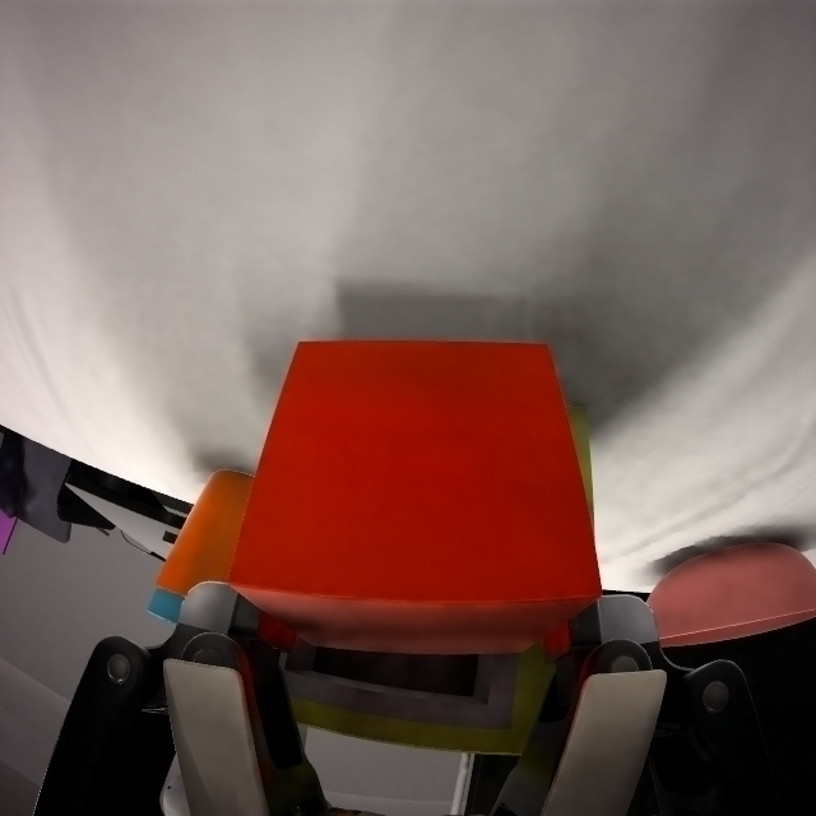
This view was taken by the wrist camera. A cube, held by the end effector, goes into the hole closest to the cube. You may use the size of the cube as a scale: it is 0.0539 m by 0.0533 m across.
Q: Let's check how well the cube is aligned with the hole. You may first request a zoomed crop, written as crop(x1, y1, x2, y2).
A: crop(130, 380, 560, 810)
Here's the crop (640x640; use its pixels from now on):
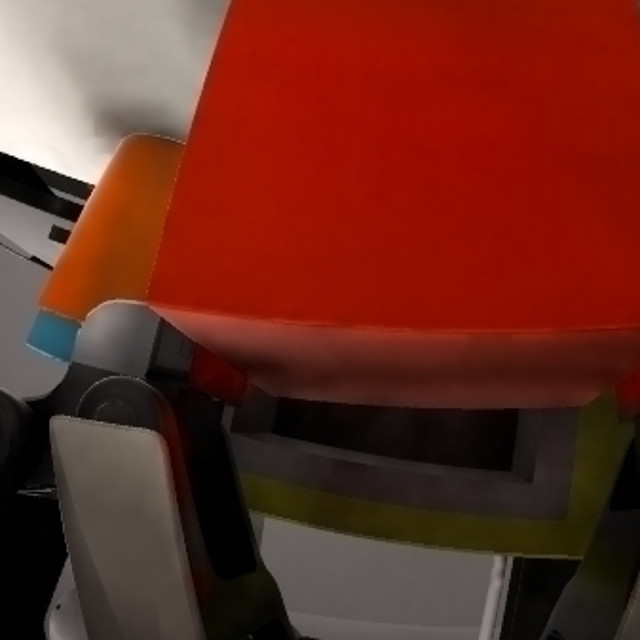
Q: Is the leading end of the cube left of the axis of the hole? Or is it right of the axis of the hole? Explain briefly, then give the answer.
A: Leading end at [432, 266], hole at [401, 324]
Gap along the axis ≈ 3.3 mm
Pushed straight in, it lands at [432, 270]
Its miss has a component of 30.9 px right
Scale that way ≈ 5.37 px/mm
Offset = 30.9 / 5.37 = 5.8 mm
So: Right
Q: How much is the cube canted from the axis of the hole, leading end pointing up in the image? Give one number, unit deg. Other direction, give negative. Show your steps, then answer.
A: Leading end at [432, 266]
50 mm back along its center line: [430, 114]
If it were straight, that would be at [431, 154]
The difference has a component of 41.1 px up in the image
At about 7.82 px/mm, that's 41.1 / 7.82 = 5.3 mm
Its back end leans asin(5.3 / 50) = 6° that way, so its leading end points down in the image
So: -6
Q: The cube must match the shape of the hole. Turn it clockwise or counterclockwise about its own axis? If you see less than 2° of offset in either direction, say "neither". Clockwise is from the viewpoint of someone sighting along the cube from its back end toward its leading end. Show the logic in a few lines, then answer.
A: Across its leading end, its midline runs from [289, 258] to [576, 266]
Matched to the hole, that would run from [292, 244] to [577, 281]
So it's rolled about 6° counterclockwise
So: Clockwise
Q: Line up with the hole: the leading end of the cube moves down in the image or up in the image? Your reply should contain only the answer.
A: Down
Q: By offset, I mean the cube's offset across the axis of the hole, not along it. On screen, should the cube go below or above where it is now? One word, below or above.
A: below
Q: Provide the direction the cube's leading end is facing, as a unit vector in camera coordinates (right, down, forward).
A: [0.03, 0.66, 0.75]
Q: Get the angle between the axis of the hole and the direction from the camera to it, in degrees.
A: 10
